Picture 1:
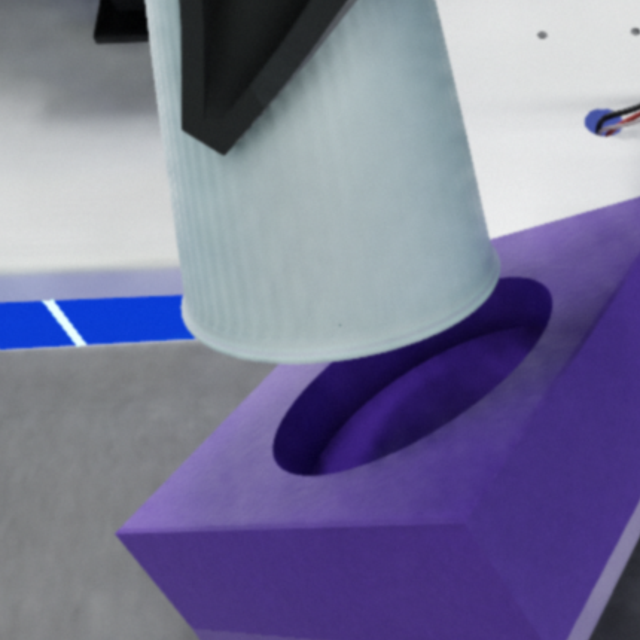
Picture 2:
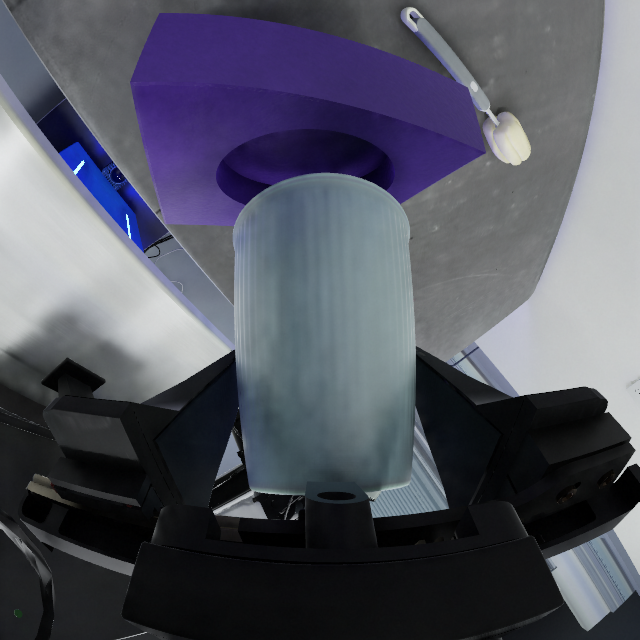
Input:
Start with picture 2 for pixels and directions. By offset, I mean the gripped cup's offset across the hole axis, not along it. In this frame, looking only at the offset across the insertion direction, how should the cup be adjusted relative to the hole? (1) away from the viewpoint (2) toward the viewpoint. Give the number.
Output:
1

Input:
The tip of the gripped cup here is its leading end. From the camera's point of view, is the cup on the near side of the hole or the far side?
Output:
The near side.

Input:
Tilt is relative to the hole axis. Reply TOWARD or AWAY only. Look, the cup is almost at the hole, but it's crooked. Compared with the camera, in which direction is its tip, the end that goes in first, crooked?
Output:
AWAY

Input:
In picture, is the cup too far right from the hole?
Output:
Yes

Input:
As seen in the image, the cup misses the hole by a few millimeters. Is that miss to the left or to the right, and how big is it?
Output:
To the right, 7.3 mm
